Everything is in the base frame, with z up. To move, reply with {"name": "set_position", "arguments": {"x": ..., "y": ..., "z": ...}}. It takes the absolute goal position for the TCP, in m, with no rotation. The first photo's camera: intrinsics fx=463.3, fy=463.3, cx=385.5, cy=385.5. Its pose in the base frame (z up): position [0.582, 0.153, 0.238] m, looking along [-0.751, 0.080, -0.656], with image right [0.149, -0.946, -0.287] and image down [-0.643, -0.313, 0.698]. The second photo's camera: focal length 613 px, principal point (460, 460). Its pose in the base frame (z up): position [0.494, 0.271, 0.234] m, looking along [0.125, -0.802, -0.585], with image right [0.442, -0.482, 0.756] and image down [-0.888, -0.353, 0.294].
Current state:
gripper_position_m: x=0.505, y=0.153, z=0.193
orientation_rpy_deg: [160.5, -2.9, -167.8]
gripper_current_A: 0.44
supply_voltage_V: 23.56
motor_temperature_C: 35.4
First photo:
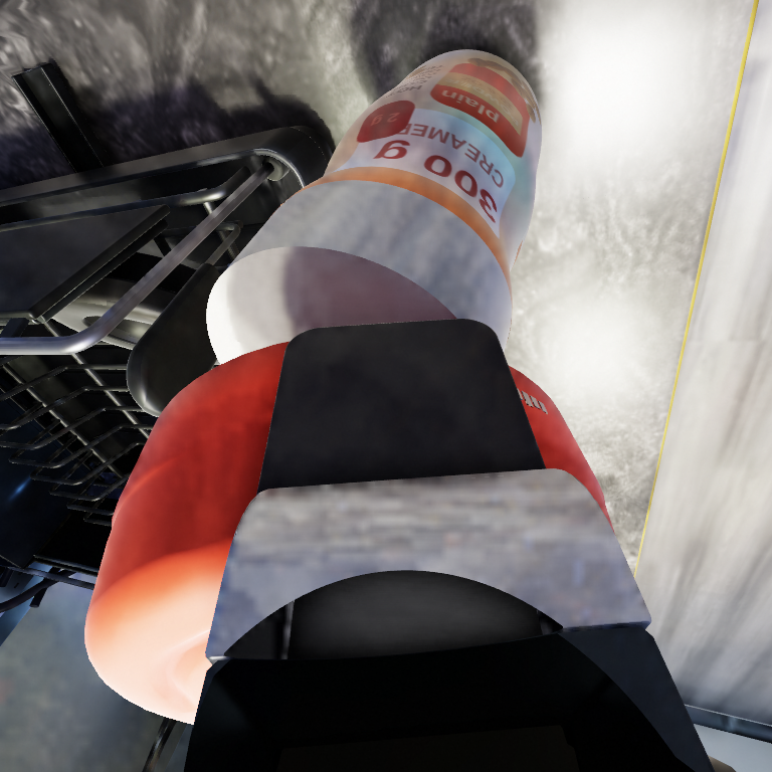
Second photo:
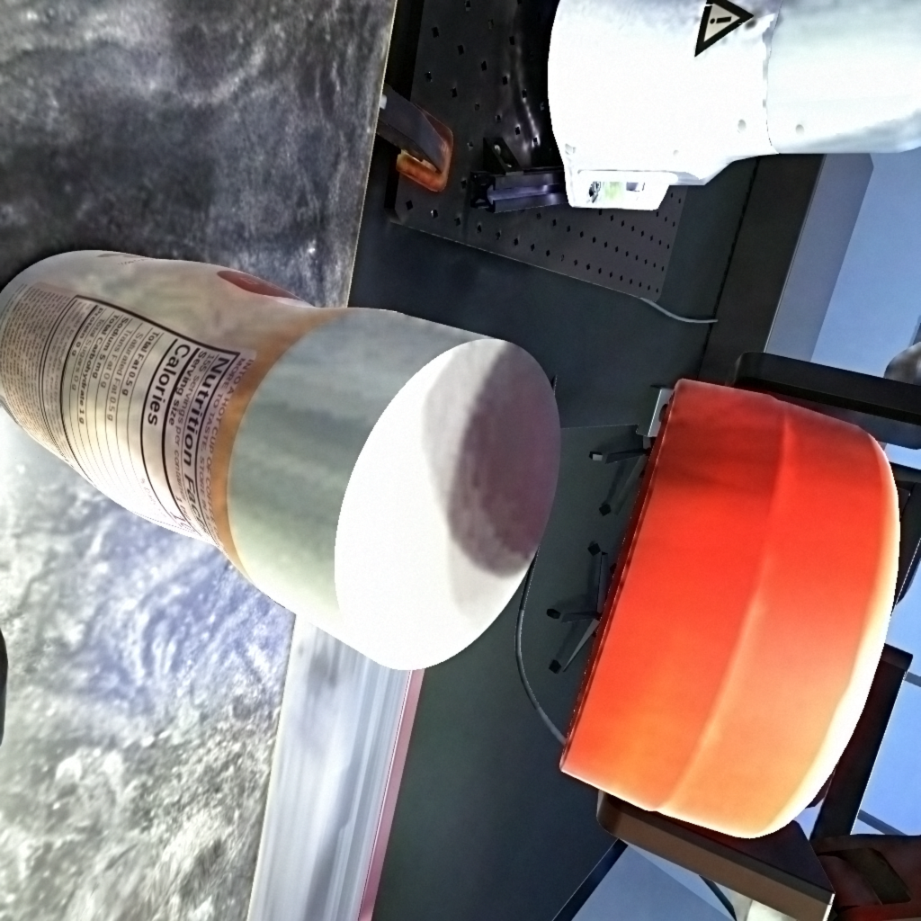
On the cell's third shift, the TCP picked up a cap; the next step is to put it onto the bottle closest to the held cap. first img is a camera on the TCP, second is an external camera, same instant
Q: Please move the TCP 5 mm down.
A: {"name": "set_position", "arguments": {"x": 0.505, "y": 0.153, "z": 0.188}}
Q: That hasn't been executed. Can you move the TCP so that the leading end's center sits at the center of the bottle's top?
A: {"name": "set_position", "arguments": {"x": 0.503, "y": 0.167, "z": 0.167}}
